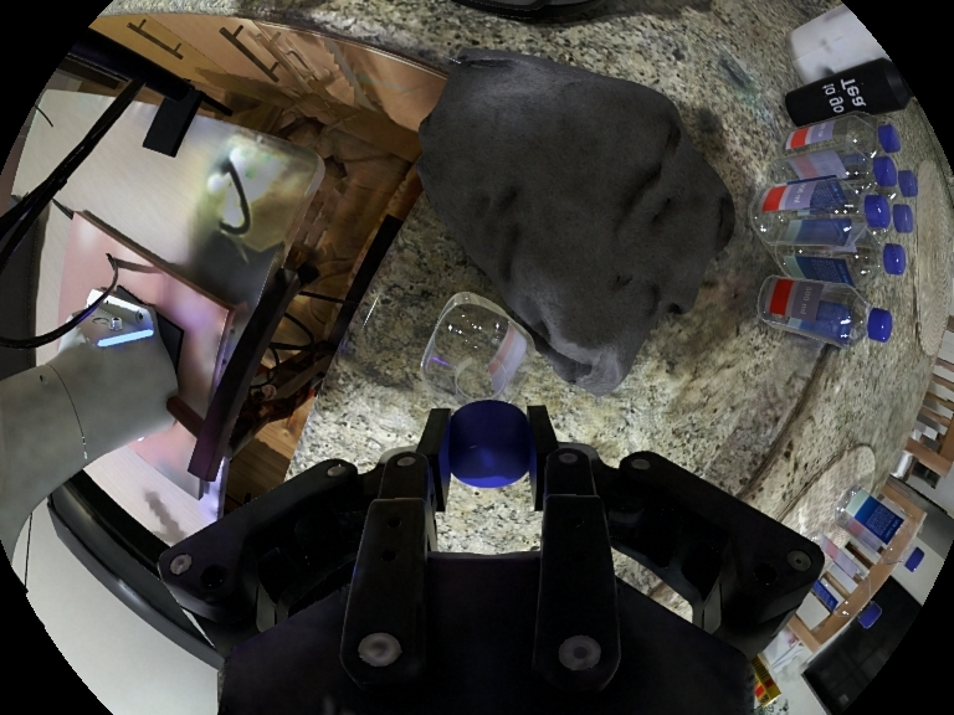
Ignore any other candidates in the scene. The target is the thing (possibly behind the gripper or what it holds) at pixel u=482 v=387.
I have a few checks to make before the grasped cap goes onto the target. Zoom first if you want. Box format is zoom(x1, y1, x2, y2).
zoom(390, 310, 560, 480)
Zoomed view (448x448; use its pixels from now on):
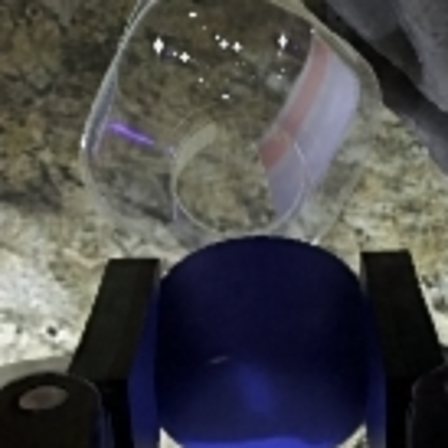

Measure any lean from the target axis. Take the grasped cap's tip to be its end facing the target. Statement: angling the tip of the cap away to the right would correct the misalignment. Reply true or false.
false

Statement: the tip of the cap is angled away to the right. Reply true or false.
true

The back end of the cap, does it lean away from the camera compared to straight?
Yes

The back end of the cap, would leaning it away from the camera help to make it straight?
No

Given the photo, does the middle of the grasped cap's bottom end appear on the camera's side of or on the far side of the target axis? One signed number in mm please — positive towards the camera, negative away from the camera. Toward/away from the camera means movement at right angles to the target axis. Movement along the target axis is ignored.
-6.2

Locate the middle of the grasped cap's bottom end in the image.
[259, 310]

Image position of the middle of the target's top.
[244, 204]

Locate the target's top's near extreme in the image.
[232, 134]

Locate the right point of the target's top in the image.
[316, 191]

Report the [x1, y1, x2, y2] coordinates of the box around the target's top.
[172, 134, 316, 270]

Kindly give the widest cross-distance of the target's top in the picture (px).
145 px

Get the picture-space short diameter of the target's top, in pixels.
135 px

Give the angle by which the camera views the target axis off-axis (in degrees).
19°

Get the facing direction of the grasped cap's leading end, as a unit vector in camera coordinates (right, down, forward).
[0.00, -0.60, 0.80]

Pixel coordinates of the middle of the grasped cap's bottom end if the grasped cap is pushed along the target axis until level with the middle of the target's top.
[247, 237]

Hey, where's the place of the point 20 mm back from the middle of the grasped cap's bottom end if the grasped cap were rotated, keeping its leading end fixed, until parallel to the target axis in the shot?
[271, 377]

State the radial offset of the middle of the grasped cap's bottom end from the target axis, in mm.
6.3 mm
